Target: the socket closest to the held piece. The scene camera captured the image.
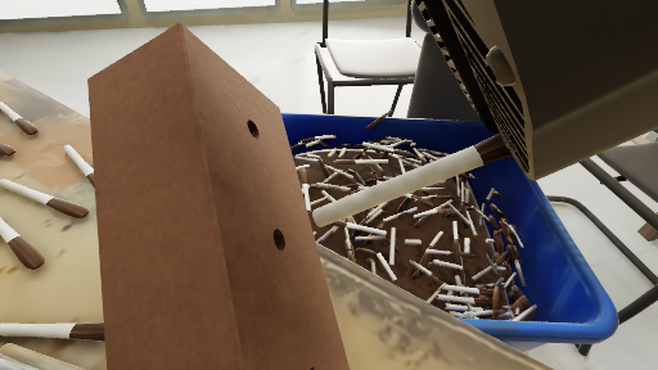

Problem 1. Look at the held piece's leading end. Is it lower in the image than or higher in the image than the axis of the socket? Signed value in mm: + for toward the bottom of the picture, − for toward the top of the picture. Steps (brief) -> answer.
Leading end at x=316, y=218, socket at x=279, y=239
Gap along the axis ≈ 12.3 mm
Pushed straight in, it lands at x=274, y=234
Its miss has a component of 7.0 px toward the top of the picture
Scale that way ≈ 3.82 px/mm
Offset = 7.0 / 3.82 = 1.8 mm
Answer: -1.8
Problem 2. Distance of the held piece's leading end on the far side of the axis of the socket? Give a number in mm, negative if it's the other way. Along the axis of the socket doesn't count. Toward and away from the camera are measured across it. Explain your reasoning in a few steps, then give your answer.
Leading end at x=316, y=218, socket at x=279, y=239
Gap along the axis ≈ 12.3 mm
Pushed straight in, it lands at x=274, y=234
Its miss has a component of 2.6 px nearer to the camera
Scale that way ≈ 1.74 px/mm
Offset = 2.6 / 1.74 = 1.5 mm
Answer: -1.5
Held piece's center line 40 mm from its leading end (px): x=478, y=155
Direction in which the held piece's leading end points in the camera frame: [-0.88, 0.37, 0.28]
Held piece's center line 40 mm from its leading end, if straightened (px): x=479, y=159
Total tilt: 2°
